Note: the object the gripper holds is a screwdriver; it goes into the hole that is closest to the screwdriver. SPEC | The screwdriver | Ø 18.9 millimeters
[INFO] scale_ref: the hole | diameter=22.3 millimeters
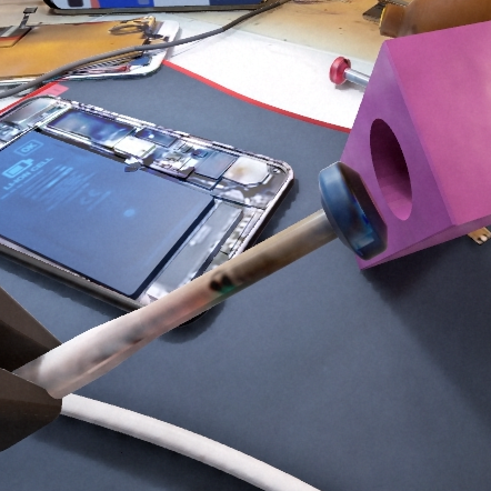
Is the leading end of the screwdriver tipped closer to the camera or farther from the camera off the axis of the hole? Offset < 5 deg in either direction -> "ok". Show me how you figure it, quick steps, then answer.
If it were straight, the screwdriver would be seen about 75° from end-on
It's seen about 93° from end-on
Its back end leans 93 - 75 = 18° farther from the camera, so its leading end points closer to the camera
Answer: Closer

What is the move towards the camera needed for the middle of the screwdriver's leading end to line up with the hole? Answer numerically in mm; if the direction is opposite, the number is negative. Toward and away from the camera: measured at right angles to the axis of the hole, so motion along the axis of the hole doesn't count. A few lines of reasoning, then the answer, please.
Leading end at (373, 199), hole at (389, 169)
Gap along the axis ≈ 7.4 mm
Pushed straight in, it lands at (408, 188)
Its miss has a component of 13.3 px closer to the camera
Scale that way ≈ 1.59 px/mm
Offset = 13.3 / 1.59 = 8.4 mm
Answer: -8.4

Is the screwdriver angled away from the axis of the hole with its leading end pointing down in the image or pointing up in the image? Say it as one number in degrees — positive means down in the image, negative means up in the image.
-12
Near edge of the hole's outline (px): (406, 162)
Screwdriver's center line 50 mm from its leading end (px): (141, 324)
